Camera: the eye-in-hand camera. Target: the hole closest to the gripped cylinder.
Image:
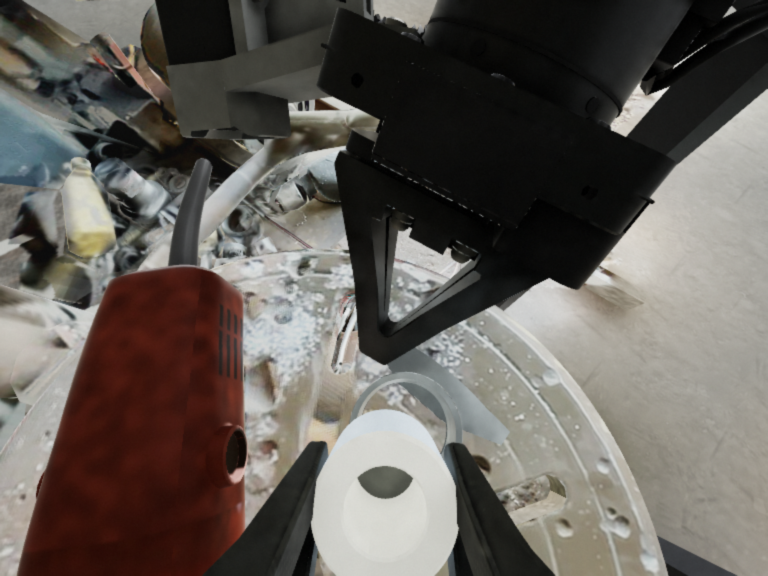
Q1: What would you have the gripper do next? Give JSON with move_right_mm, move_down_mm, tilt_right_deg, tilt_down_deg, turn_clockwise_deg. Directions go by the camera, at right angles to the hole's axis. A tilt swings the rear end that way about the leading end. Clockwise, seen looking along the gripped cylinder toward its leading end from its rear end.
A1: {"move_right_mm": 6.9, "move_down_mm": -9.8, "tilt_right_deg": -1, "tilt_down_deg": -9, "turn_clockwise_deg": 0}
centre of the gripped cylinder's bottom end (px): (385, 464)
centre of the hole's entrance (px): (405, 430)
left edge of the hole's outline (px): (354, 430)
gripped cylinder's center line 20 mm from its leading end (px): (385, 490)
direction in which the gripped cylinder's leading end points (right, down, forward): [0.01, 0.18, 0.98]
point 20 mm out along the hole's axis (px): (408, 435)
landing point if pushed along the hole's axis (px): (385, 462)
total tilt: 9°
